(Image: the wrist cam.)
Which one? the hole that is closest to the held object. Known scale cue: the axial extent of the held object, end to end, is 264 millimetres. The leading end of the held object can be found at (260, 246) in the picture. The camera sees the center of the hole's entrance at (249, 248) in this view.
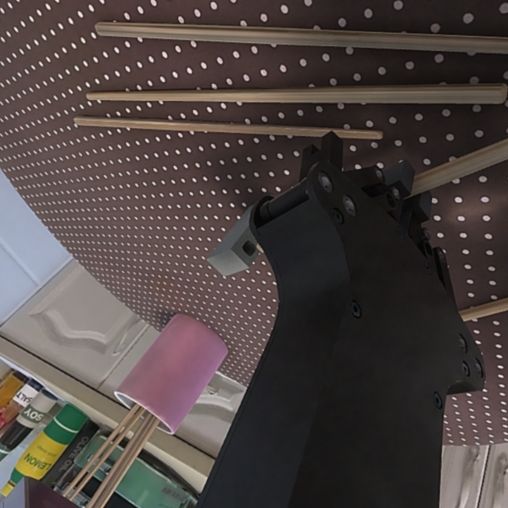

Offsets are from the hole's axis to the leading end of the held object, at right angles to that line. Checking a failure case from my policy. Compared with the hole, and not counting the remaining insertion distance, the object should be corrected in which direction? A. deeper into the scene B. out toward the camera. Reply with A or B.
A
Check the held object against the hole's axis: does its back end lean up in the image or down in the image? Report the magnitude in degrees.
0°
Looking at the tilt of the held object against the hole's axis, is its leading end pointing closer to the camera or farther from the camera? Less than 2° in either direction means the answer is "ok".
Closer
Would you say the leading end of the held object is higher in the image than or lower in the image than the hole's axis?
Lower
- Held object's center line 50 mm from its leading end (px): (321, 222)
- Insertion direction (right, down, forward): [-0.60, 0.24, 0.77]
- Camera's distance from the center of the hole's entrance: 25.8 cm
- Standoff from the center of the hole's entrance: 13.9 mm
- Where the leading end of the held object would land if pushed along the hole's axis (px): (247, 251)
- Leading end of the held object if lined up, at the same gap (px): (262, 242)
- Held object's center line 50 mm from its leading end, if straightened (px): (317, 224)
